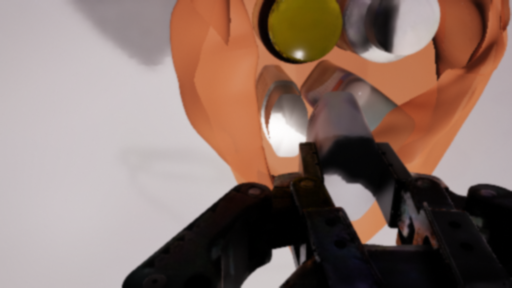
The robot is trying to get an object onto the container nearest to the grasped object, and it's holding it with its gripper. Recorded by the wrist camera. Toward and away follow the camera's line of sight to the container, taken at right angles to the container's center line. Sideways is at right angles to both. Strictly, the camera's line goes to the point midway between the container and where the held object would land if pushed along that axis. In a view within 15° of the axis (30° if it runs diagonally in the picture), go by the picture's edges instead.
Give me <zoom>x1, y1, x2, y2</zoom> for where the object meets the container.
<zoom>230, 40, 390, 200</zoom>
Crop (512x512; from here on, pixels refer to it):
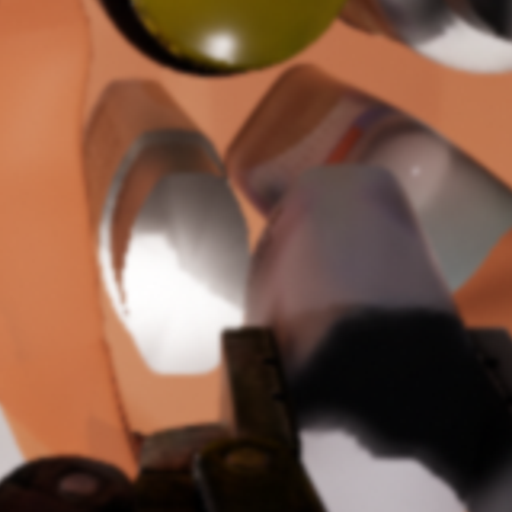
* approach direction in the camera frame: [-0.06, -0.35, 0.93]
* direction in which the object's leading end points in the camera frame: [0.04, -0.51, 0.86]
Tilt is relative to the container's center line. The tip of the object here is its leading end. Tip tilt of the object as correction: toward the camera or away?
As correction, the tip should be tilted 5° away from the camera.
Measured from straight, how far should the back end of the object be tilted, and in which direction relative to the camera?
5°, toward the camera
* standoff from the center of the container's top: 30.6 mm
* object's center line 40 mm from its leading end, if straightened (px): (409, 389)
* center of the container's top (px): (188, 277)
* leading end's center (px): (333, 293)
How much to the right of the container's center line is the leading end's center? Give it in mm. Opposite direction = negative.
+20.1
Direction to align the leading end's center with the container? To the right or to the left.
left
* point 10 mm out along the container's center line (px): (196, 294)
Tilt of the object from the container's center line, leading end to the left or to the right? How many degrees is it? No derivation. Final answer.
right, 10°
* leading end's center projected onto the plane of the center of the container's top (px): (291, 241)
